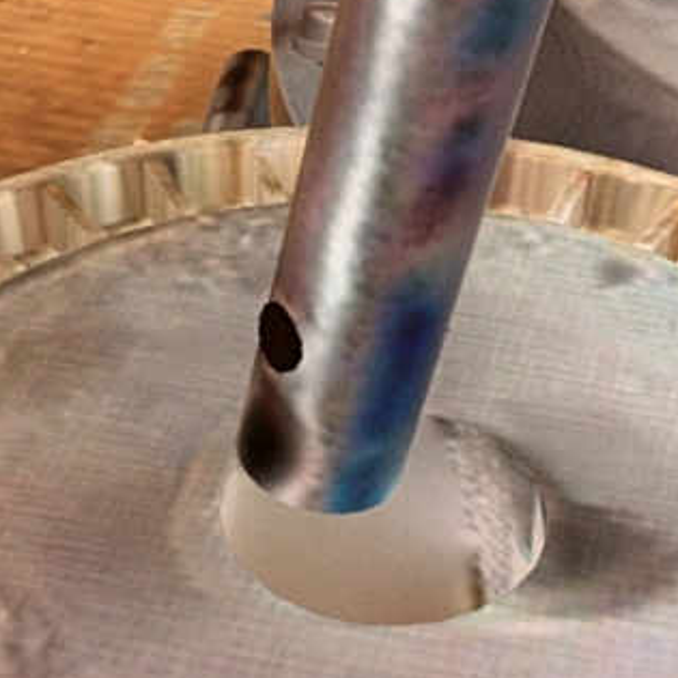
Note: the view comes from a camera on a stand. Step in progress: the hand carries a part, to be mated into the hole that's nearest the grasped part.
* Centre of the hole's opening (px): [384, 510]
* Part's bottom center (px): [317, 459]
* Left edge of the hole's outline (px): [219, 503]
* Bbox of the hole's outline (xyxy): [220, 408, 548, 626]
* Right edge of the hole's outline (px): [549, 518]
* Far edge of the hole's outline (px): [387, 408]
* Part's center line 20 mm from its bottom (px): [372, 260]
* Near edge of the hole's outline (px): [381, 627]
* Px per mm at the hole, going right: 12.0
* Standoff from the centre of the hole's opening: 4.2 mm
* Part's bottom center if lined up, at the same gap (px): [386, 472]
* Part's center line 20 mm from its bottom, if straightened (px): [323, 255]
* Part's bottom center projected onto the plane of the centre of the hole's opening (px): [316, 497]

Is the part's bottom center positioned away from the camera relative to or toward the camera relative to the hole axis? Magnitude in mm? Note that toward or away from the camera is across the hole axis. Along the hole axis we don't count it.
Away, 1.2 mm

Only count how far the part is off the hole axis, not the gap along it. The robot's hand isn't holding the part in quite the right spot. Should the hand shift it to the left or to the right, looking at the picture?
It should shift it to the right.

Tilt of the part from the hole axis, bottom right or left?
Left

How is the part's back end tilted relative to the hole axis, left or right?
Right
